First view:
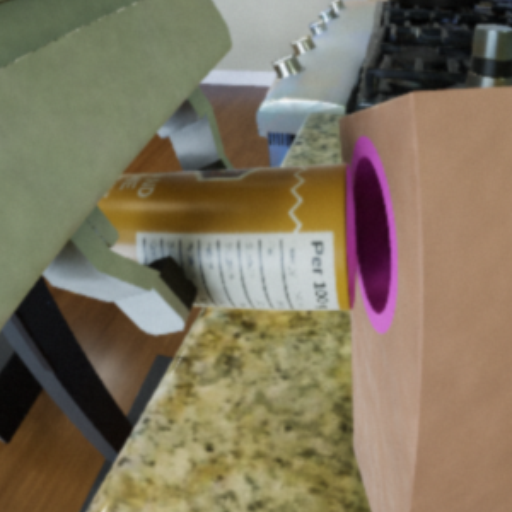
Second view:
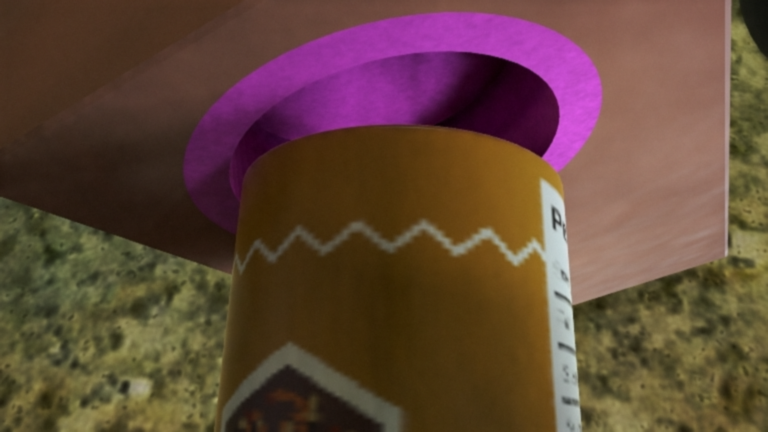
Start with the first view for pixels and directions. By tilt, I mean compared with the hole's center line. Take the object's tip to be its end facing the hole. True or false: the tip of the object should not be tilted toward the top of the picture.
False
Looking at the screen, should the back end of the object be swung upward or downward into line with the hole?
downward
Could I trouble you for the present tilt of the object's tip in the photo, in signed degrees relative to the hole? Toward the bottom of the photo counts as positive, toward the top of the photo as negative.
+4°
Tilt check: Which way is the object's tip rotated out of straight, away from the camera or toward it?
The tip is rotated 13° toward the camera.
